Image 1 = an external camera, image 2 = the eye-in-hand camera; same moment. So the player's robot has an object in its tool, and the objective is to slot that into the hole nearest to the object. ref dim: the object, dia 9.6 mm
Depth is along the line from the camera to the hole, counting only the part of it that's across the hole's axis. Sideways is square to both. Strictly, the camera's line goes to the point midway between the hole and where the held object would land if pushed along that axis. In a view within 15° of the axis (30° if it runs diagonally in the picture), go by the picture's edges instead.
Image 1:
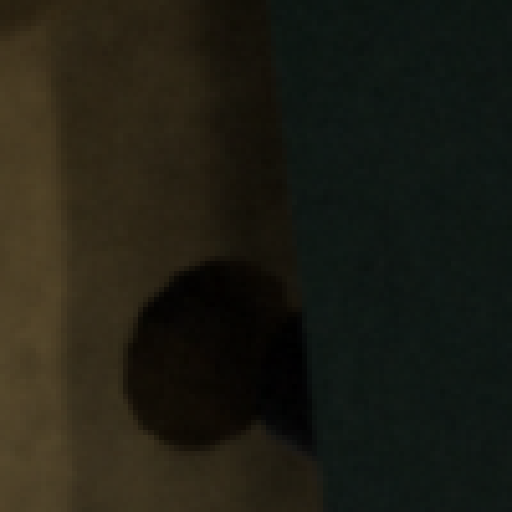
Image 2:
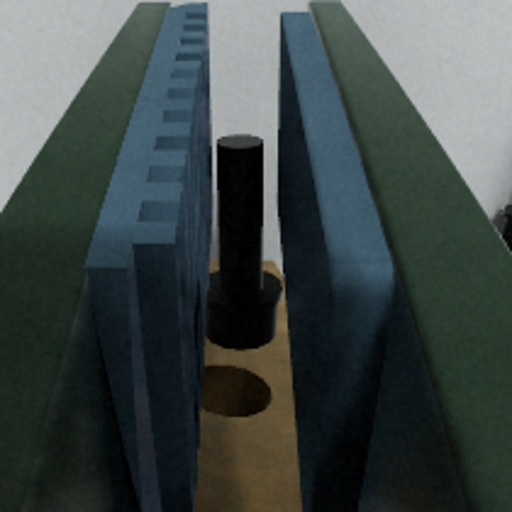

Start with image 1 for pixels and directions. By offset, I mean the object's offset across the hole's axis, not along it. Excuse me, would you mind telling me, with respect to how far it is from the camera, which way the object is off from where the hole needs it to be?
Too near the camera
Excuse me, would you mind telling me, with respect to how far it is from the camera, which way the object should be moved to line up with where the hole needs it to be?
Farther from the camera
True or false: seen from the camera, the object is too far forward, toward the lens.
True
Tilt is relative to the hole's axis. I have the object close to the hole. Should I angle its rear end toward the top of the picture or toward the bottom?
Bottom
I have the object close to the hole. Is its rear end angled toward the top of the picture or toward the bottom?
Top
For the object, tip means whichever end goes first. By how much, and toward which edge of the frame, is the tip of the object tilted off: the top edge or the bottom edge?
5° toward the bottom edge
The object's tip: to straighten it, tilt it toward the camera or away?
Away, by 7°.
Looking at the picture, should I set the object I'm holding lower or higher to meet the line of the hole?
lower
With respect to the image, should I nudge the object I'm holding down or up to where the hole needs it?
down
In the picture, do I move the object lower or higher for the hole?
Move it lower in the picture.
